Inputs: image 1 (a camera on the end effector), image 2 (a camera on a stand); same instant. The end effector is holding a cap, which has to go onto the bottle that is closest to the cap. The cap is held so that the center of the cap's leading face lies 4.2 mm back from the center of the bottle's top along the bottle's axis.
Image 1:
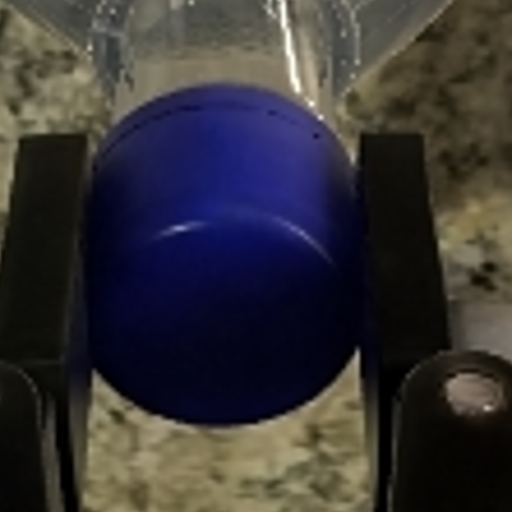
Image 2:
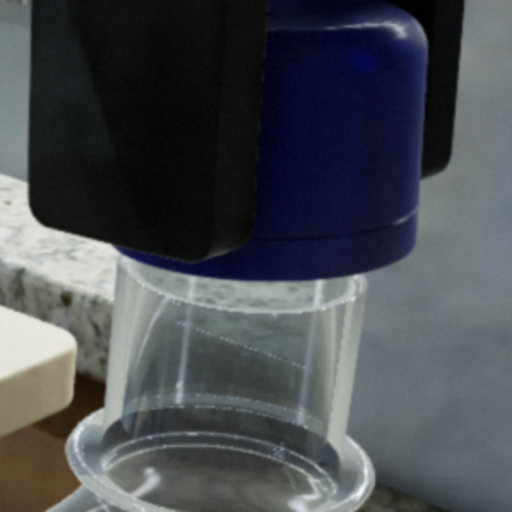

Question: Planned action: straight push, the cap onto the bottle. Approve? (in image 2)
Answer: Not yet. Swing the cap's tail end 4° right and 2° closer to the camera, pivoting on its leading end. Move the cap 1.3 mm left and 1.4 mm farther from the camera. Then push it straight on.
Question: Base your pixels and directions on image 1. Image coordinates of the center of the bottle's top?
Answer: (225, 162)
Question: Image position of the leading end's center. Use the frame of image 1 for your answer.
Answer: (221, 200)
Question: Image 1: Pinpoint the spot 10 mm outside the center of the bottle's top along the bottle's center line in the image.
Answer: (225, 221)
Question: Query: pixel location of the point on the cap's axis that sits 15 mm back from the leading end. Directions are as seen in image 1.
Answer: (220, 285)
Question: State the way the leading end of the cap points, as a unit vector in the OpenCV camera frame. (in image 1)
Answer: [-0.02, -0.52, 0.85]
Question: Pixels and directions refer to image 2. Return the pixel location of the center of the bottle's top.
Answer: (241, 271)
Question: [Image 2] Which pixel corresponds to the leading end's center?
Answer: (259, 237)
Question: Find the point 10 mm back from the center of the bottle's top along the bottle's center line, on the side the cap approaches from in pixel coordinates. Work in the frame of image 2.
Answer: (252, 175)
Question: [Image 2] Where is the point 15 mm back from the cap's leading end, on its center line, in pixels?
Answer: (265, 85)
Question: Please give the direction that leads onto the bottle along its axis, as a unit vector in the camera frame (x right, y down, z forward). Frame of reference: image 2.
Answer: [-0.06, 0.89, 0.44]
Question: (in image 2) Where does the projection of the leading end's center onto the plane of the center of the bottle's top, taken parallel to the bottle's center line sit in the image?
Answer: (254, 277)
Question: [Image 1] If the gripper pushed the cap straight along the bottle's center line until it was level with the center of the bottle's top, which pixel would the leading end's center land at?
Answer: (221, 175)
